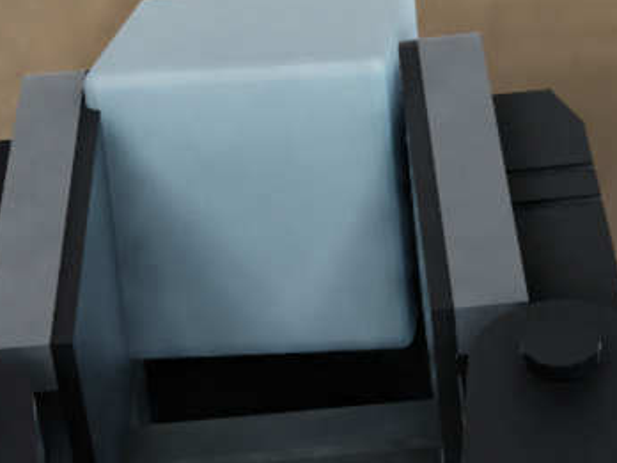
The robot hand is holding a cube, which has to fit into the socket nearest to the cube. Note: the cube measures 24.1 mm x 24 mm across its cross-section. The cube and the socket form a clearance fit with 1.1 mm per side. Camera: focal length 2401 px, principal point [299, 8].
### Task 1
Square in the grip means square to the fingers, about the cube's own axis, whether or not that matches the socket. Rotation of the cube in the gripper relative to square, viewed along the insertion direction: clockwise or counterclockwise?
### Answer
Clockwise

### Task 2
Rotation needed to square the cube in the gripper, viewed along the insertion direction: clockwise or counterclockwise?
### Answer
Counterclockwise

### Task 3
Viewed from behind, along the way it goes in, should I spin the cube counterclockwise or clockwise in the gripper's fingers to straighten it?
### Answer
counterclockwise

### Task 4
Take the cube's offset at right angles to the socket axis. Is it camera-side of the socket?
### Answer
No.

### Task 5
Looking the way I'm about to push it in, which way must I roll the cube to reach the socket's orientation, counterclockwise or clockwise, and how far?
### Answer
Counterclockwise, 8°.
